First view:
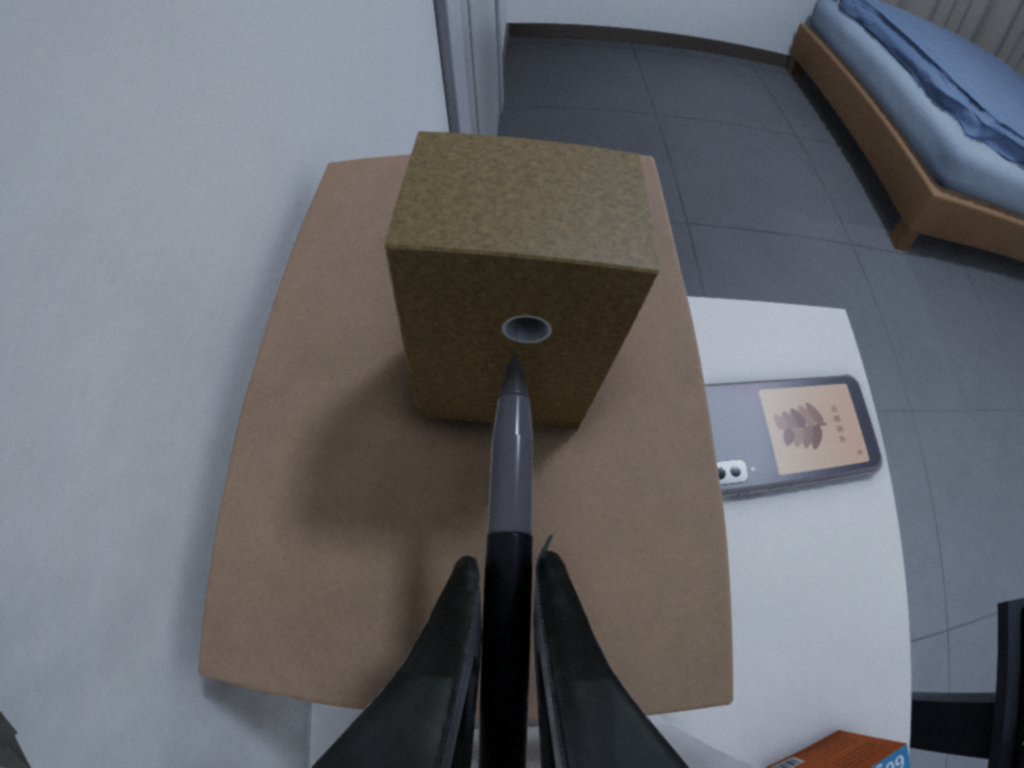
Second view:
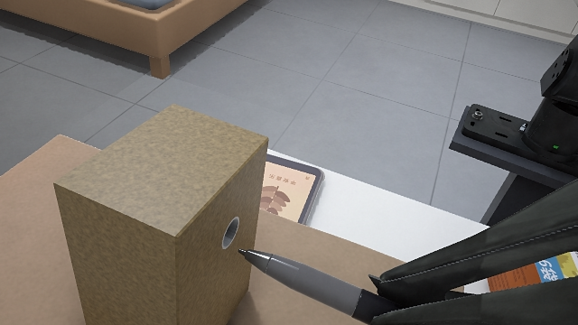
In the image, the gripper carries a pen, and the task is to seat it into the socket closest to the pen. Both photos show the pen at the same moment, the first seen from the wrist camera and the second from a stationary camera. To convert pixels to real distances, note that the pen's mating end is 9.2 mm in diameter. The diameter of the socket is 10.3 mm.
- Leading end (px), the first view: (515, 353)
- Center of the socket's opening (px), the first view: (526, 329)
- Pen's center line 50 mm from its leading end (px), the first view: (508, 567)
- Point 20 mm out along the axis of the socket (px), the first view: (523, 406)
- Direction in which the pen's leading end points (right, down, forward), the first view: [0.03, -0.91, 0.42]
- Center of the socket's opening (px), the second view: (230, 232)
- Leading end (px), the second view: (238, 249)
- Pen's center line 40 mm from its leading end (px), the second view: (347, 298)
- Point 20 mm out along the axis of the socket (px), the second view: (283, 255)
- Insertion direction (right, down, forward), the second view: [-0.91, -0.33, 0.24]
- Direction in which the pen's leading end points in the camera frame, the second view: [-0.91, -0.36, 0.19]
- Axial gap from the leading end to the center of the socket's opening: 4.3 mm
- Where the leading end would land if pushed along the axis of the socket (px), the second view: (227, 245)
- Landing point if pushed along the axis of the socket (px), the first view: (516, 338)

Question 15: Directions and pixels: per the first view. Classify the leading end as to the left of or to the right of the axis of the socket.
Left

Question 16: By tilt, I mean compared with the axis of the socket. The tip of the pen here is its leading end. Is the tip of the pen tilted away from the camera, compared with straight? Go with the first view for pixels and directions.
No

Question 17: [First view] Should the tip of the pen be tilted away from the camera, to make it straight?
Yes

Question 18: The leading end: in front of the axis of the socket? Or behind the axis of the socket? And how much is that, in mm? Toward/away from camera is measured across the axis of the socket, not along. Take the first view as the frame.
Behind, 4.0 mm

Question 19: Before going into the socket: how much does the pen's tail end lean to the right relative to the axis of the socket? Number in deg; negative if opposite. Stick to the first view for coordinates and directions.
+1

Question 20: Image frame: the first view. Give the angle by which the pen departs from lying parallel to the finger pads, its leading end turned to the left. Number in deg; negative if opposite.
-1
